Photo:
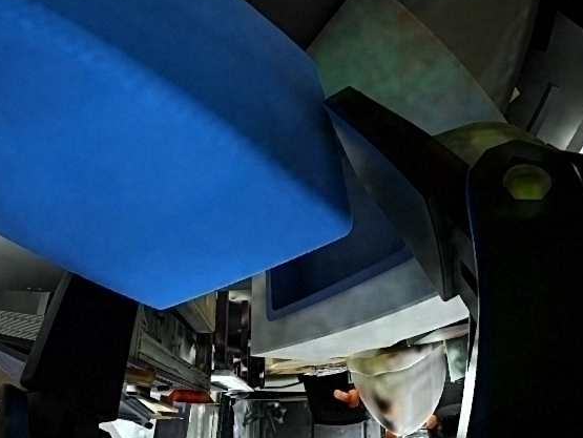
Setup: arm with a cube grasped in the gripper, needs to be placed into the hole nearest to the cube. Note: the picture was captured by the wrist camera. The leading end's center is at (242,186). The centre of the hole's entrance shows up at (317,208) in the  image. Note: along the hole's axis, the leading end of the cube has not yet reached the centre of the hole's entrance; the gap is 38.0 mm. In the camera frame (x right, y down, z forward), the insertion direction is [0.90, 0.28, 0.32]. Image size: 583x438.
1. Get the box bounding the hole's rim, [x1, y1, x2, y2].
[266, 97, 409, 313]

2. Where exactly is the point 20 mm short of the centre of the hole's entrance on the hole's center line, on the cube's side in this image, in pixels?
(271,190)

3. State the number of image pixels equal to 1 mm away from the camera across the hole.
1.6

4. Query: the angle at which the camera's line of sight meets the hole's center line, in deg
54°

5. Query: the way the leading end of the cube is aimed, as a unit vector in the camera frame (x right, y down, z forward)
[0.79, 0.44, 0.42]

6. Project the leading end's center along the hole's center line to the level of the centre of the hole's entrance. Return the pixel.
(349,227)

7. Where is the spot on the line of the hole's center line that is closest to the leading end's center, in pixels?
(222,172)

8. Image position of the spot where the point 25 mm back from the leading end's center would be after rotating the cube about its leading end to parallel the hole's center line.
(146,153)

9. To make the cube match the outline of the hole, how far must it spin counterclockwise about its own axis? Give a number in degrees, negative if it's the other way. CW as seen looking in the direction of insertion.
0

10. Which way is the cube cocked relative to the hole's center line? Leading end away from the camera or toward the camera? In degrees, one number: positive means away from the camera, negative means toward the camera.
+5

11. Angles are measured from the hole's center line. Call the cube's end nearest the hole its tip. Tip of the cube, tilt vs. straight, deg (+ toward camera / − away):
-5°

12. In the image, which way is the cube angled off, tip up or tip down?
Tip down

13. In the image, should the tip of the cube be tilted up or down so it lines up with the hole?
up

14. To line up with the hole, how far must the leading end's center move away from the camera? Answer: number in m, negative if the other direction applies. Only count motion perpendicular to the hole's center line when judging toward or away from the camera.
+0.0194

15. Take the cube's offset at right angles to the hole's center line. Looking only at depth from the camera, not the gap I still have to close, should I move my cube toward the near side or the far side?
Toward the far side.

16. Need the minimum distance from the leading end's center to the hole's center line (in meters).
0.0195 m
